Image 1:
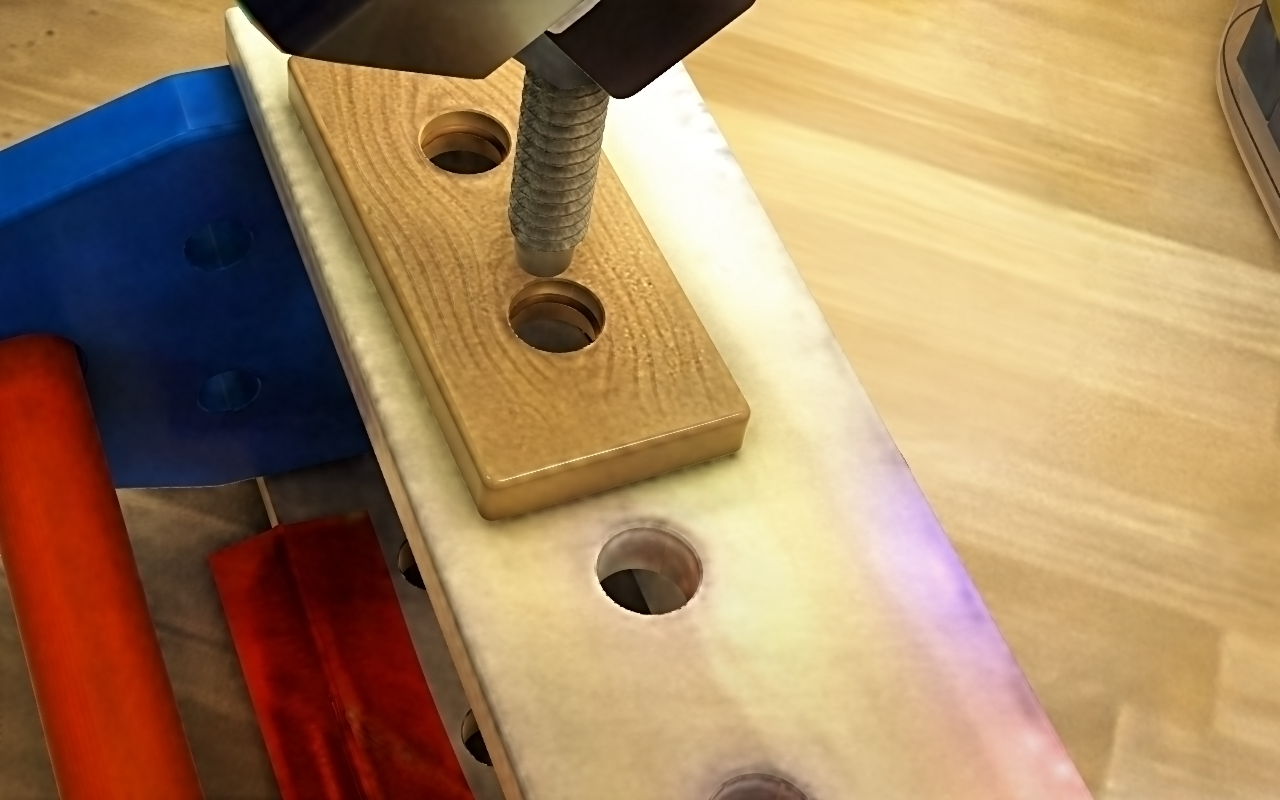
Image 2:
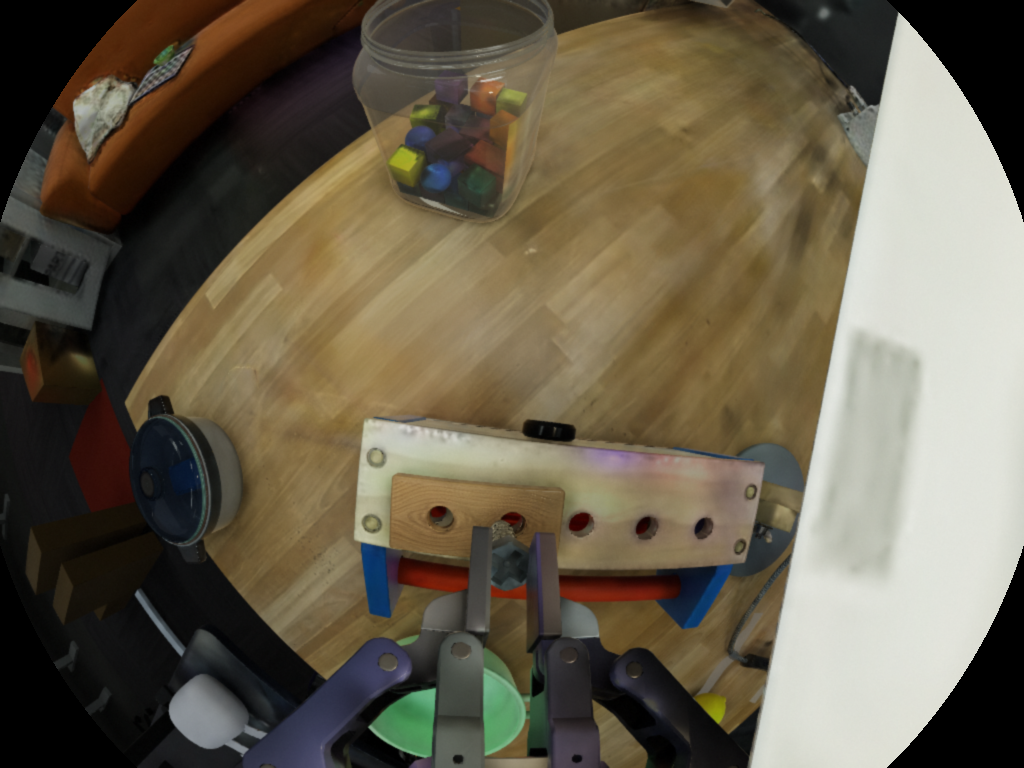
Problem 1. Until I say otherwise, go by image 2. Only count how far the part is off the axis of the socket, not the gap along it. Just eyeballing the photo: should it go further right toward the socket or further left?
It should go further right.
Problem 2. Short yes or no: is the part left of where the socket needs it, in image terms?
Yes
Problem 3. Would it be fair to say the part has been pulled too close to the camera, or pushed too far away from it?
pulled
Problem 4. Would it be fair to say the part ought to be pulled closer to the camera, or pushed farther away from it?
pushed
